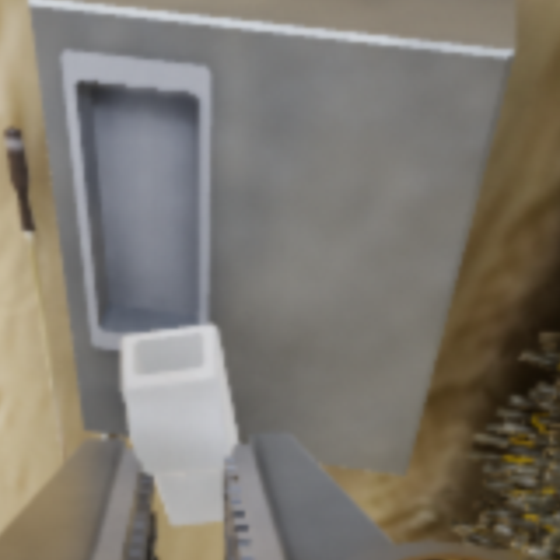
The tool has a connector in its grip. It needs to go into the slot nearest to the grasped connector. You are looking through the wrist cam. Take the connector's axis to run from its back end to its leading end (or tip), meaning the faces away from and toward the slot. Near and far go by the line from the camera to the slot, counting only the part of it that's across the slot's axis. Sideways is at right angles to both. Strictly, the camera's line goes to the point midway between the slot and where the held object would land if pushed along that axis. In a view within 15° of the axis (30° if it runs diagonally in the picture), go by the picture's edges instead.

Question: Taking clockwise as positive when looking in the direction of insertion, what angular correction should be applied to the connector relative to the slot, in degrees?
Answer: 8°
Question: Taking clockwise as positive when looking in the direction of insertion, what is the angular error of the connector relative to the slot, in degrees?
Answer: -8°
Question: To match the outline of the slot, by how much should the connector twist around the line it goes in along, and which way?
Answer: Clockwise, 8°.
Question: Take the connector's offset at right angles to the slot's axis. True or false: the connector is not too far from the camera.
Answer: False
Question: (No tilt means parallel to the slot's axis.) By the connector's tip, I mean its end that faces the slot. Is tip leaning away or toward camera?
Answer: toward
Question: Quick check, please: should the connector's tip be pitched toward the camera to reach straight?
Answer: No
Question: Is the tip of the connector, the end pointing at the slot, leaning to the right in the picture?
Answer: No
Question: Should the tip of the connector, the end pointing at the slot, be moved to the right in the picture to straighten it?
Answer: Yes
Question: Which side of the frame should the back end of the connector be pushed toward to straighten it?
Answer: Left
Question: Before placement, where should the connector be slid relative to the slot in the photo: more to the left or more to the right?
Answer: It should be slid more to the left.
